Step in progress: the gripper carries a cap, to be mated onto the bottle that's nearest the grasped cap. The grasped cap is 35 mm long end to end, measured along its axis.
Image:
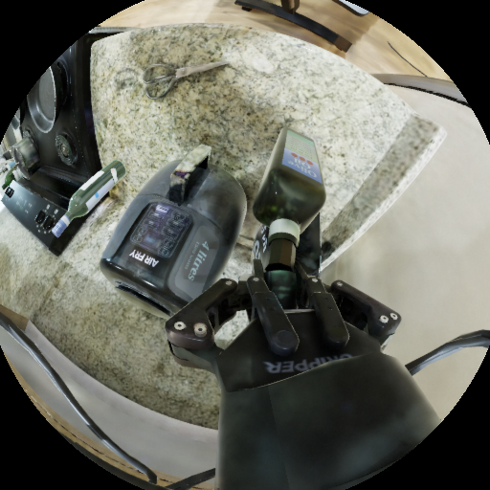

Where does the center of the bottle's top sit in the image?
[279, 270]

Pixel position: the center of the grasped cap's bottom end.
[277, 275]

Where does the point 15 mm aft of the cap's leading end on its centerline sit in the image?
[278, 293]

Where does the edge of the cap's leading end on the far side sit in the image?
[276, 280]

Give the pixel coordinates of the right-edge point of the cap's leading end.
[295, 275]

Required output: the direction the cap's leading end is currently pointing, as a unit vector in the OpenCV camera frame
[0.04, -0.90, 0.44]

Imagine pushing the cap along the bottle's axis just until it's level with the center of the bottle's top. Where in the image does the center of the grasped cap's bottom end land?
[278, 271]

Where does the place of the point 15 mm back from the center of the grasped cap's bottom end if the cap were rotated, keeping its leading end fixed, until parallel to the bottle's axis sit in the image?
[275, 291]

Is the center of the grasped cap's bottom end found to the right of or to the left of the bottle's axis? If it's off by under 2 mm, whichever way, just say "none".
none

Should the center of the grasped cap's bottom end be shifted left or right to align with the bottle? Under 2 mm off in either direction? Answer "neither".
neither

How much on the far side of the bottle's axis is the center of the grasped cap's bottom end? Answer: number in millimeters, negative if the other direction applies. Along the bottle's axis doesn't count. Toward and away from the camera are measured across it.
0.2

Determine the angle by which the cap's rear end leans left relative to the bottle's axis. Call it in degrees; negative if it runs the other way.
-10

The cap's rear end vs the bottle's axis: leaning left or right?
Right

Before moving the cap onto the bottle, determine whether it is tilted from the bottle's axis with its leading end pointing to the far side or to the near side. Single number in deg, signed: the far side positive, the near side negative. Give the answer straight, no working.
-14
